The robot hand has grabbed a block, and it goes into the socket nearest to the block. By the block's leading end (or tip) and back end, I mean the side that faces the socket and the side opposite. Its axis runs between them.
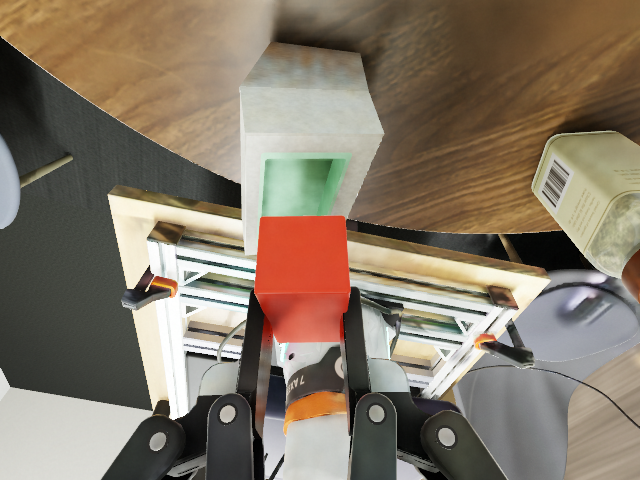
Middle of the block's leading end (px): (306, 255)
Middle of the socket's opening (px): (297, 206)
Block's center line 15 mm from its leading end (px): (306, 289)
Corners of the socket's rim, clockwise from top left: (265, 158), (347, 158), (318, 238), (259, 242)
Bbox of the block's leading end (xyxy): [259, 213, 345, 284]
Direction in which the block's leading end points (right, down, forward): [-0.01, -0.86, 0.51]
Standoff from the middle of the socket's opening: 24.8 mm
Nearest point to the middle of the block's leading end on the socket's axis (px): (306, 255)
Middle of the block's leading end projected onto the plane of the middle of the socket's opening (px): (297, 206)

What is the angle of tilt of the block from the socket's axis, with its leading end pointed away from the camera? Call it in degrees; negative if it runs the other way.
2

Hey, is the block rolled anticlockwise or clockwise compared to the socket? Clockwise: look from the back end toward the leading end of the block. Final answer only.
Anticlockwise

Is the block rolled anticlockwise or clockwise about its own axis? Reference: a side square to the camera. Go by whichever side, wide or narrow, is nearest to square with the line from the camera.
Anticlockwise

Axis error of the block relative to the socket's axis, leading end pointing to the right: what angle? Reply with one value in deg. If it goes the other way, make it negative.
10

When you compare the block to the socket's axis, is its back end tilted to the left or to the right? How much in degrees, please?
10 degrees left

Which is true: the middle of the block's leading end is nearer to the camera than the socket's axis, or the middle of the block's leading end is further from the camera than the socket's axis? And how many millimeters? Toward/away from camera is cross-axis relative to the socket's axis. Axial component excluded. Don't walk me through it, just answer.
0.1 mm nearer
